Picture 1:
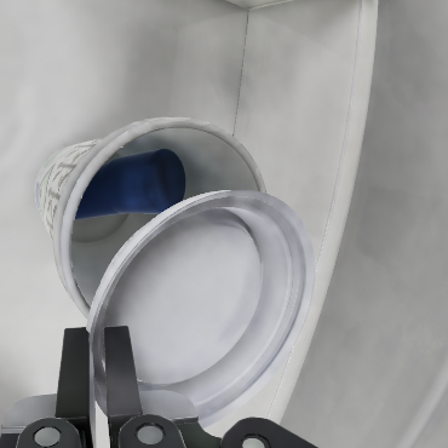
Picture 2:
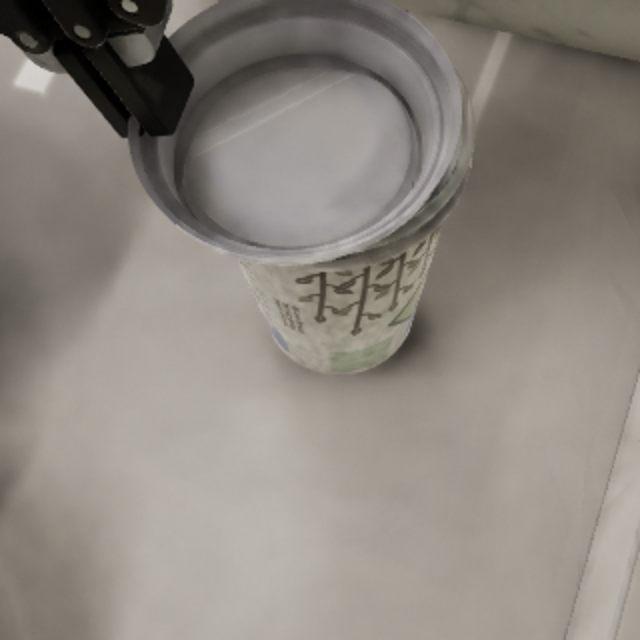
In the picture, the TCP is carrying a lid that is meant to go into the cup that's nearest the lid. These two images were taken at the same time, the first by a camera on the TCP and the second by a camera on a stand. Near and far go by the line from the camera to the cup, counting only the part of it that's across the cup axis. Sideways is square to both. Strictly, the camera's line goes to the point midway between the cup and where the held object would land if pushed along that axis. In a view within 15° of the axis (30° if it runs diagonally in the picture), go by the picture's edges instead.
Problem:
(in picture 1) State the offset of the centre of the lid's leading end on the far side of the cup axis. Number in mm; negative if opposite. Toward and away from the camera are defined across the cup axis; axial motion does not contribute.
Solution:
9.3

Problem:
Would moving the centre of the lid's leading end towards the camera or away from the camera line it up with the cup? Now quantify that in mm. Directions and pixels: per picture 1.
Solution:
9.3 mm towards

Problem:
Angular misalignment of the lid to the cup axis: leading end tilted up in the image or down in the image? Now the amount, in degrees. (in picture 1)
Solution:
0 deg
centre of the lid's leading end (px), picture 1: [187, 303]
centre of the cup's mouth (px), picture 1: [181, 241]
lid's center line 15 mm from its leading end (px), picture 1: [212, 323]
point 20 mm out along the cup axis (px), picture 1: [214, 259]
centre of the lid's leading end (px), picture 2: [296, 154]
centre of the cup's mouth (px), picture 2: [326, 126]
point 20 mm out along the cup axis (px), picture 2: [323, 83]
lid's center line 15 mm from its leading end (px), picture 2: [292, 123]
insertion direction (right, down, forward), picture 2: [0.14, 0.41, 0.90]
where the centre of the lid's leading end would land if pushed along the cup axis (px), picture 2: [299, 177]
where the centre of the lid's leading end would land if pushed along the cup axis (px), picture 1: [171, 291]
